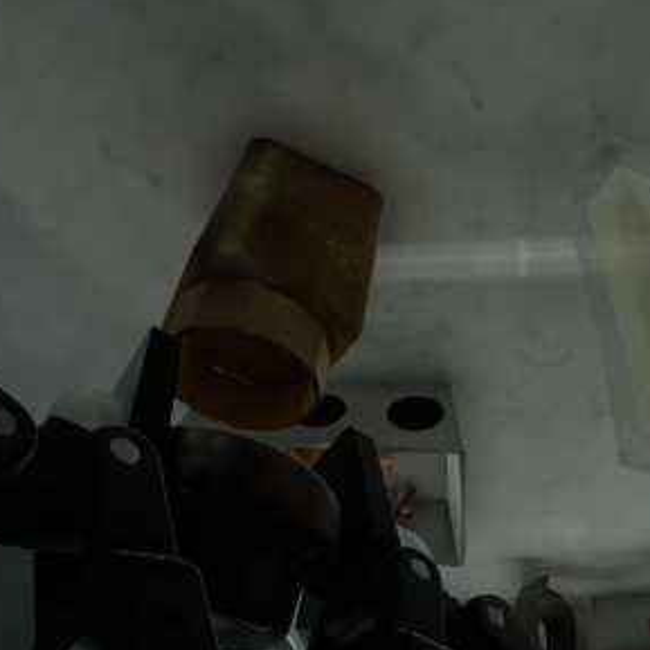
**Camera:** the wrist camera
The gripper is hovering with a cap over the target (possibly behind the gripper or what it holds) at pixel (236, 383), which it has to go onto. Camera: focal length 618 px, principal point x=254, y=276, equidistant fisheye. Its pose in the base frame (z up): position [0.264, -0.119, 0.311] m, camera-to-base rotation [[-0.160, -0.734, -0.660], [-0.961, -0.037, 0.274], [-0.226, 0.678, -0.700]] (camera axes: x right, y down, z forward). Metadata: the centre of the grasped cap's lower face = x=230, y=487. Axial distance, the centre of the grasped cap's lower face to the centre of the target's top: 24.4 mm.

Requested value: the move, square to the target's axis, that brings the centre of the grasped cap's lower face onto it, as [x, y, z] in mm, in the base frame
[3.4, 4.2, 0.0]
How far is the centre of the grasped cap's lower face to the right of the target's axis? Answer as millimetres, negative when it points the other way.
5.1
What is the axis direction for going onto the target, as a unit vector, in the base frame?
[0.00, 0.00, -1.00]
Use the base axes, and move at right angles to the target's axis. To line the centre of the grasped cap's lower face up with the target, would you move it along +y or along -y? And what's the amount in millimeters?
4.2 mm +y
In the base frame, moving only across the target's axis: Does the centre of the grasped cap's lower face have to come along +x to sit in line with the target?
yes
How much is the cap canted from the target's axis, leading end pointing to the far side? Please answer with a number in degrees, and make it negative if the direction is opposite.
5
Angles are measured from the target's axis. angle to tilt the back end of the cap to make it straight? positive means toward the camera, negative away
-5°
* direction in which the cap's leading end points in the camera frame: [0.22, -0.61, 0.76]
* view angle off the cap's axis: 60°
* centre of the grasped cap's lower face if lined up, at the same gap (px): x=207, y=477
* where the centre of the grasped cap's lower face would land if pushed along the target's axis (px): x=257, y=394
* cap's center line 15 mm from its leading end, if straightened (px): x=211, y=553
